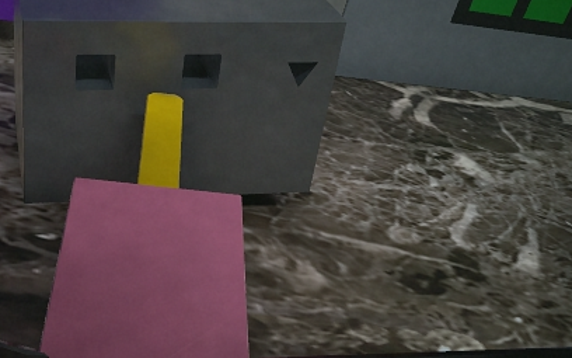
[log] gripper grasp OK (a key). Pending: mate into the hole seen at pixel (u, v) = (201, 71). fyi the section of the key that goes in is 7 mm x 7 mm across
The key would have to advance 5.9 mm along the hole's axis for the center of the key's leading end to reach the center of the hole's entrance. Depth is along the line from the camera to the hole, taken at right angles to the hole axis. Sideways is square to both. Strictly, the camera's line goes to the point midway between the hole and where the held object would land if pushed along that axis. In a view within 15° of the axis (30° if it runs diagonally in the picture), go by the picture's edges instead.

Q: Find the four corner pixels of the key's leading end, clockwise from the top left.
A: (150, 89), (180, 92), (176, 116), (148, 113)
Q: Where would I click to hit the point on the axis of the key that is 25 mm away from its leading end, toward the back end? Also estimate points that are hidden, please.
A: (157, 181)
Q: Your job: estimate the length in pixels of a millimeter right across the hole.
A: 4.9
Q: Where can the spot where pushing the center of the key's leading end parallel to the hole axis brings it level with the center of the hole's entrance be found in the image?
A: (158, 89)
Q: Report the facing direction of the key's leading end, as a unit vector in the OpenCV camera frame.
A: [0.04, -0.63, 0.78]
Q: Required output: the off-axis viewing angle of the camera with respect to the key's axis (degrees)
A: 33
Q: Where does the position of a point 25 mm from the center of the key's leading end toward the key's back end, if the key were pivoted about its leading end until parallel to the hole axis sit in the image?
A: (192, 170)
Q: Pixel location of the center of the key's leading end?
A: (163, 103)
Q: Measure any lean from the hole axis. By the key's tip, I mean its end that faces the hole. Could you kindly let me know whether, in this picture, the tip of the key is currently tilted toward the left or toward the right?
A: The tip is tilted toward the right.
